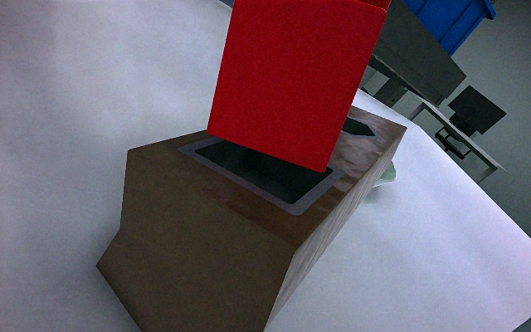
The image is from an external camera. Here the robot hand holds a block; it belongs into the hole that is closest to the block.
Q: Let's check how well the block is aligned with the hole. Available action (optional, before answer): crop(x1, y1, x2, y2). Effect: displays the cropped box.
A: crop(120, 0, 430, 310)
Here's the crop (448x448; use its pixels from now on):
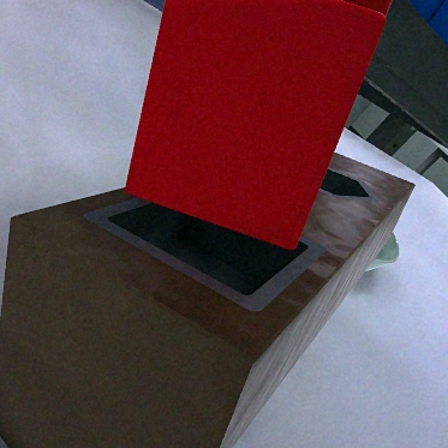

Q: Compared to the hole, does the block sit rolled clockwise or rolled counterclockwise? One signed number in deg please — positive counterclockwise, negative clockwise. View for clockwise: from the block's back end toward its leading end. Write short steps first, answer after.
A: Across its leading end, its midline runs from (150, 170) to (298, 221)
Matched to the hole, that would run from (161, 165) to (293, 228)
So it's rolled about 19° counterclockwise
Answer: +19

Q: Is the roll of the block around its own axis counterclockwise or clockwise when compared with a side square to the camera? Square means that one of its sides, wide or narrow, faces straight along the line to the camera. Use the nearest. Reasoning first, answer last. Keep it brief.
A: Across its leading end, its midline runs from (150, 170) to (298, 221)
Square to the camera, that would run from (148, 172) to (298, 218)
So it's rolled about 5° clockwise
Answer: Clockwise

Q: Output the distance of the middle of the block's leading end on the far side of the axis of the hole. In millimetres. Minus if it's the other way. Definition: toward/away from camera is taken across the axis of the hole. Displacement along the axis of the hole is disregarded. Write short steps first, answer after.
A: Leading end at (223, 195), hole at (215, 233)
Gap along the axis ≈ 8.2 mm
Pushed straight in, it lands at (212, 232)
Its miss has a component of 0.4 px to the far side
Scale that way ≈ 2.02 px/mm
Offset = 0.4 / 2.02 = 0.2 mm
Answer: +0.2

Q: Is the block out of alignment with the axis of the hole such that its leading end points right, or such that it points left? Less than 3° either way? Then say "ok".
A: ok
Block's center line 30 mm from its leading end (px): (273, 35)
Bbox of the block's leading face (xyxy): [121, 153, 301, 252]
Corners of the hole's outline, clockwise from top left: (104, 218), (192, 189), (310, 246), (247, 297)
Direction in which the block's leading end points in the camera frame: [-0.27, 0.87, 0.42]
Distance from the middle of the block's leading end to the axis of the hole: 0.6 mm
